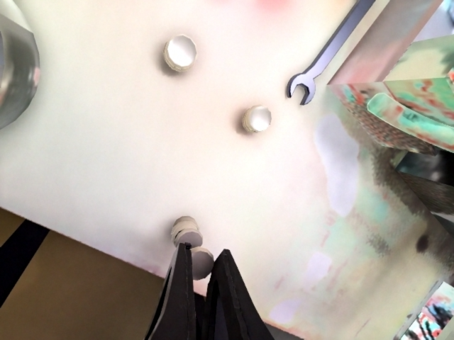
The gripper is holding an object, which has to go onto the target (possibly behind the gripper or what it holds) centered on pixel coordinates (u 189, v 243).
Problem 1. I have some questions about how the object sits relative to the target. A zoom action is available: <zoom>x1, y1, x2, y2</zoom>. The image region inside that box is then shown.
<zoom>140, 200, 240, 300</zoom>
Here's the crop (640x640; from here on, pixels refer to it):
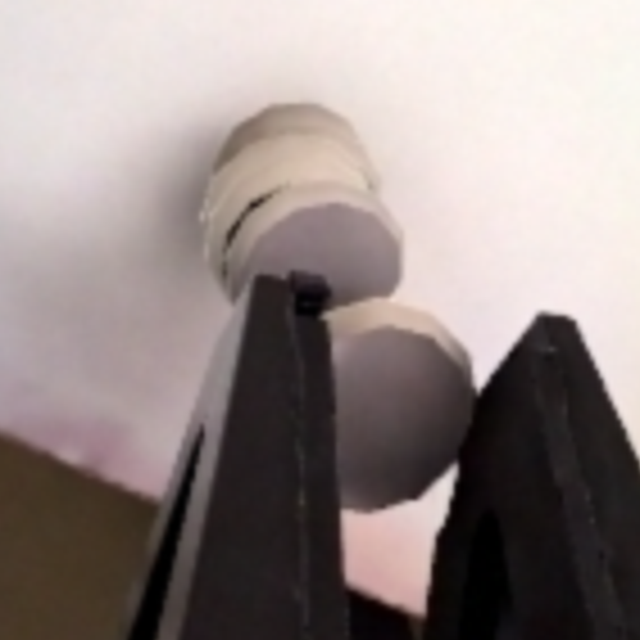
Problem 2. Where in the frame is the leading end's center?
(369, 395)
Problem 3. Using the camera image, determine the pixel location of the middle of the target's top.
(321, 276)
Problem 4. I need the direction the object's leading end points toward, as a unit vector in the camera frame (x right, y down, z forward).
[-0.29, -0.05, 0.96]
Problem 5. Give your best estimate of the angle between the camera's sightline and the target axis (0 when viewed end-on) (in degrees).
33
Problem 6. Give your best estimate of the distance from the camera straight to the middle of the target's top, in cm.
15.4 cm
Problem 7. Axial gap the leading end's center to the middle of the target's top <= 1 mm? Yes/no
No
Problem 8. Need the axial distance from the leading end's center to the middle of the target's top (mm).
18.4
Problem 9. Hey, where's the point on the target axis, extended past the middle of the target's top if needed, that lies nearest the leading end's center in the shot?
(366, 396)
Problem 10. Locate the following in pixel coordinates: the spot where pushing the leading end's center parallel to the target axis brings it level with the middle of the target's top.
(323, 274)
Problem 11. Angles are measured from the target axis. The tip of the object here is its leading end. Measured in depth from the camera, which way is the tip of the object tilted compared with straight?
Away from the camera
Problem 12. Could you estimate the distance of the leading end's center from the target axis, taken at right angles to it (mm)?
0.2
